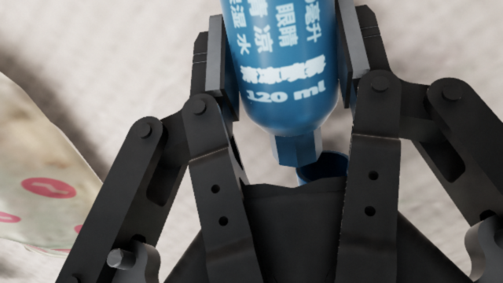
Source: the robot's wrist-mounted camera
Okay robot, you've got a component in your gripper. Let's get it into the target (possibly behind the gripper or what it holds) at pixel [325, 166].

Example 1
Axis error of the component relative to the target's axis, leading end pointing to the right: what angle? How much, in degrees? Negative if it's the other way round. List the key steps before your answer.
Leading end at (297, 153)
50 mm back along its center line: (282, 44)
If it were straight, that would be at (285, 43)
The difference has a component of 3.3 px to the left
At about 2.69 px/mm, that's 3.3 / 2.69 = 1.2 mm
Its back end leans asin(1.2 / 50) = 1° that way, so its leading end points to the right
Answer: 1

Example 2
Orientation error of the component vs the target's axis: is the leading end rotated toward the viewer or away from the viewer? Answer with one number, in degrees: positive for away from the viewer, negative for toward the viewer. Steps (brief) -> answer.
If it were straight, the component would be seen about 55° from end-on
It's seen about 55° from end-on
Its back end leans 55 - 55 = 0°
Answer: 0

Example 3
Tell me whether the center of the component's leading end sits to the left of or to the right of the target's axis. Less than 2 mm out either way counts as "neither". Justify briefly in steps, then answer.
Leading end at (297, 153), target at (325, 166)
Gap along the axis ≈ 11.0 mm
Pushed straight in, it lands at (299, 172)
Its miss has a component of 26.2 px to the left
Scale that way ≈ 2.16 px/mm
Offset = 26.2 / 2.16 = 12.1 mm
Answer: Left

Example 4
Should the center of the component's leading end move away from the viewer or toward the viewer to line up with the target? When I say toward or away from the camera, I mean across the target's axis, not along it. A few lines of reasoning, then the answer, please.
Leading end at (297, 153), target at (325, 166)
Gap along the axis ≈ 11.0 mm
Pushed straight in, it lands at (299, 172)
Its miss has a component of 3.9 px toward the viewer
Scale that way ≈ 1.3 px/mm
Offset = 3.9 / 1.3 = 3.0 mm
Answer: Away

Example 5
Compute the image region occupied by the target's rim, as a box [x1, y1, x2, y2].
[300, 152, 351, 183]

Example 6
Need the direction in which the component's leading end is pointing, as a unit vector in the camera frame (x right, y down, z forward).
[0.18, 0.83, 0.52]

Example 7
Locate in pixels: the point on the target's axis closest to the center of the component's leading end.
(324, 147)
